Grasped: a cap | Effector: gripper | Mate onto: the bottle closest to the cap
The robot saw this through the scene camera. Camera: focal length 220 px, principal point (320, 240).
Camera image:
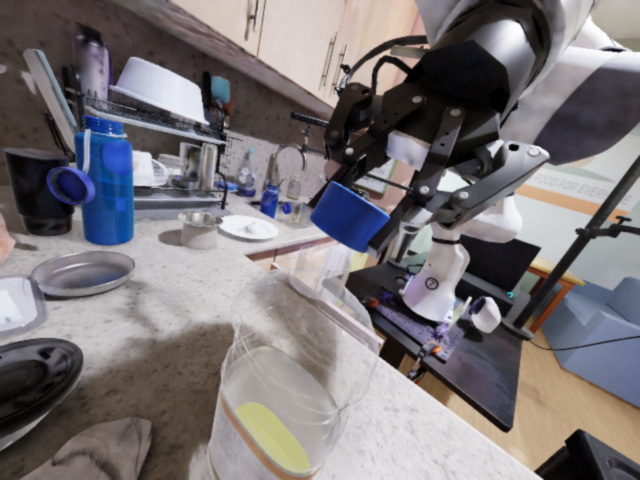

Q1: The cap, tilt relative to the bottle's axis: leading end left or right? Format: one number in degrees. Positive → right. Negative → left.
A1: -15

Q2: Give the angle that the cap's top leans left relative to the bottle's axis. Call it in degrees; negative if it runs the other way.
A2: -15

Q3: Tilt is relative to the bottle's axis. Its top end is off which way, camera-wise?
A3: Away from the camera.

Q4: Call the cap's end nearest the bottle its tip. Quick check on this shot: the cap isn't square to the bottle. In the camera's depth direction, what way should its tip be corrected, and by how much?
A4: Away from the camera, 8°

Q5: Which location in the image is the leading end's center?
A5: (337, 235)

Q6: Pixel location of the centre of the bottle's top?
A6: (325, 256)

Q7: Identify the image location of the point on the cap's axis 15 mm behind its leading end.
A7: (350, 214)

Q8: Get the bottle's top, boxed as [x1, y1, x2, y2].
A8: [299, 244, 351, 271]

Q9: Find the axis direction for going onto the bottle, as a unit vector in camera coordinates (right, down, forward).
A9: [-0.27, 0.90, 0.34]

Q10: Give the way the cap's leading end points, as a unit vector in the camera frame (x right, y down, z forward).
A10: [-0.52, 0.83, 0.21]

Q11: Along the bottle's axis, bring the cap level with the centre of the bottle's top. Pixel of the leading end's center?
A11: (329, 258)
